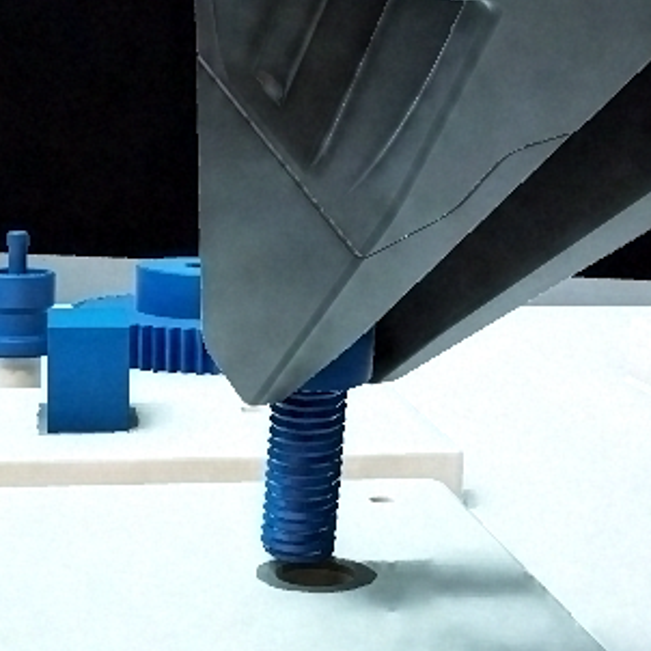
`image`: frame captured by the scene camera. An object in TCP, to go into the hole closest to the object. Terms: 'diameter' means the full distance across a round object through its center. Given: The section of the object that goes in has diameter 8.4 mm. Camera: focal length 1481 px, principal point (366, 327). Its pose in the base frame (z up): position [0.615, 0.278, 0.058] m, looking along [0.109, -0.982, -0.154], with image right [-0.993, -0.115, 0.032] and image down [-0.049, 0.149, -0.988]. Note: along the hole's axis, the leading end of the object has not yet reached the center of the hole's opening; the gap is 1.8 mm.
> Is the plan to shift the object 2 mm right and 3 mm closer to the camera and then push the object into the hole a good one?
No. Swing the object's top 2° left and 7° farther from the camera, pivoting on its leading end. Then make that move, and push it straight in.
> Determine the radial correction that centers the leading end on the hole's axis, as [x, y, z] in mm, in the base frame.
[-2.5, 3.0, 0.0]
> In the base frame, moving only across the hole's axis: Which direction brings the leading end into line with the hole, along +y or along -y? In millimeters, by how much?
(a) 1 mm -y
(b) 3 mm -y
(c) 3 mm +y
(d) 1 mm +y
c
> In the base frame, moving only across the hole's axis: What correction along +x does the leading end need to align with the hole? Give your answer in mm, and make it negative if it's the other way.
-2
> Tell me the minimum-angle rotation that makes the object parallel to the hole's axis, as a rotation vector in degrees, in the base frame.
[7, 3, 0]
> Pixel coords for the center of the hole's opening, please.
(315, 573)
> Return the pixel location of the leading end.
(297, 547)
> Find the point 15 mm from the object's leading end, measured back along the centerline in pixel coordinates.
(305, 419)
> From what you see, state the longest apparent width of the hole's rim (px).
81 px
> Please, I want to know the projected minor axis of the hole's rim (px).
26 px
